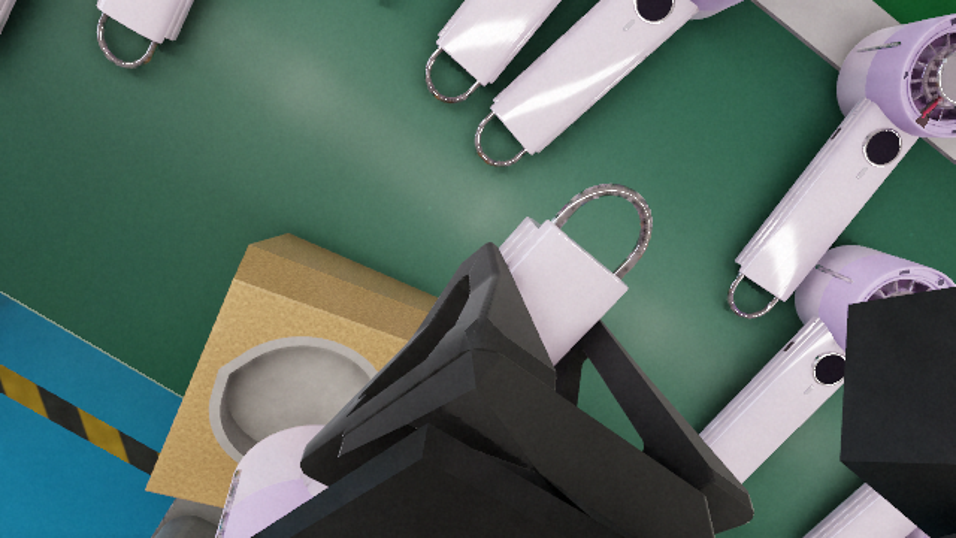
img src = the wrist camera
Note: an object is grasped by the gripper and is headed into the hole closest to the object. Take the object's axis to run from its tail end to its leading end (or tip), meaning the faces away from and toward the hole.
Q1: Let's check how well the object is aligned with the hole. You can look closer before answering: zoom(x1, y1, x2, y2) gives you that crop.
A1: zoom(140, 218, 460, 538)
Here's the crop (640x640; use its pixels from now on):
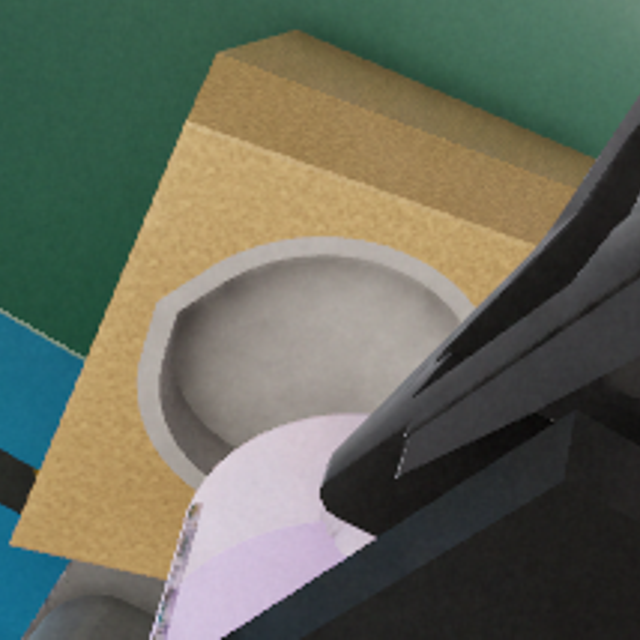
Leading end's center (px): [349, 535]
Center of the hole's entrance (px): [322, 388]
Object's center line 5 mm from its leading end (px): [347, 553]
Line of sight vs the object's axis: 44°
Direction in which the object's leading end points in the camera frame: [-0.17, -0.40, 0.90]
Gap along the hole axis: 35 mm
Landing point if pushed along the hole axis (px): [358, 426]
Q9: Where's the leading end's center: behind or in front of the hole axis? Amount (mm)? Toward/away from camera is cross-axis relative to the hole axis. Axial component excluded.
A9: 10 mm behind
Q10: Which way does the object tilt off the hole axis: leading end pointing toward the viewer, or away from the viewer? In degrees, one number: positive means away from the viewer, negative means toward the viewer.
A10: -1
